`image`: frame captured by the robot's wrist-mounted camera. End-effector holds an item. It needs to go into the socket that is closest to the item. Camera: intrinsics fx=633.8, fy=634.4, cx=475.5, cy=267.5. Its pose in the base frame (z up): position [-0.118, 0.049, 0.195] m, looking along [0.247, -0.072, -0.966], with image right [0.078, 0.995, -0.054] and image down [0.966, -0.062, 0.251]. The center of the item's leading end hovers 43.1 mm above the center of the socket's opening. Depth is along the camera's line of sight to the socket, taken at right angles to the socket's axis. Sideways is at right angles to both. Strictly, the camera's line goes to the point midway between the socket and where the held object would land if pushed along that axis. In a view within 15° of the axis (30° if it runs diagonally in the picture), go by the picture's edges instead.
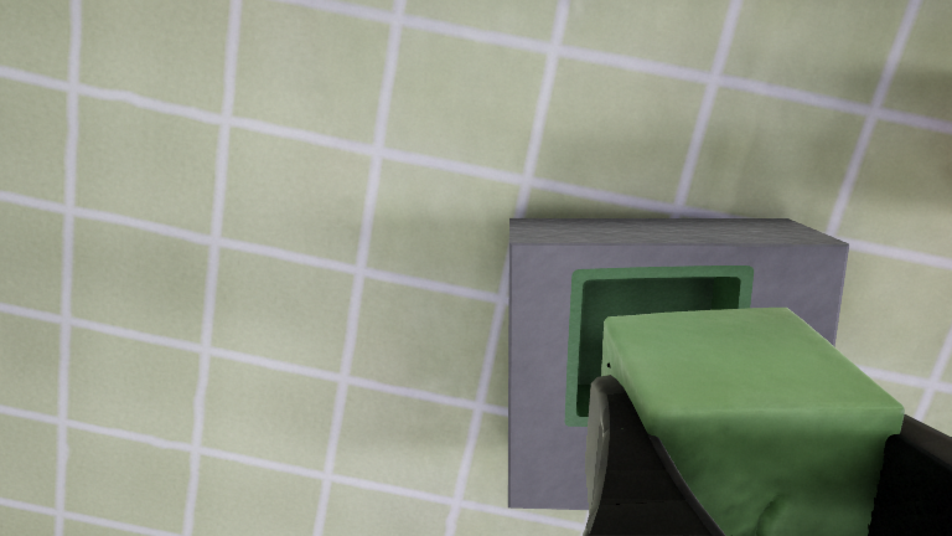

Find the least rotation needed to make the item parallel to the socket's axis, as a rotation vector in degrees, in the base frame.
[3, -2, 0]
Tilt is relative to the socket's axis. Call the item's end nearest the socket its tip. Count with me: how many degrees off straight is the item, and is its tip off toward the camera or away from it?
4 degrees, toward the camera.
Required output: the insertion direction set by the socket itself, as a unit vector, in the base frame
[0.00, 0.00, -1.00]
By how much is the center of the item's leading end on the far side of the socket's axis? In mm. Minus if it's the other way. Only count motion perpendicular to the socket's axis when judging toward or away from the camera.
-8.6
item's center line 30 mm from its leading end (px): (755, 488)
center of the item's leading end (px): (689, 392)
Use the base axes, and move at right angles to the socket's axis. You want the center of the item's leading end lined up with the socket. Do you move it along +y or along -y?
+y
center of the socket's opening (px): (655, 349)
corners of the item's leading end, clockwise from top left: (602, 311), (791, 307), (770, 468), (595, 472)
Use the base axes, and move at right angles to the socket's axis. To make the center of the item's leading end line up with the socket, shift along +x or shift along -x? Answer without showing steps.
+x
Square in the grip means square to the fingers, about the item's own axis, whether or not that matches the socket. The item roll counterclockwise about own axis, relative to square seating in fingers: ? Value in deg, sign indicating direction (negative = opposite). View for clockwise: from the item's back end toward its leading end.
0
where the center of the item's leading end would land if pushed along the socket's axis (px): (644, 320)
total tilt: 4 degrees
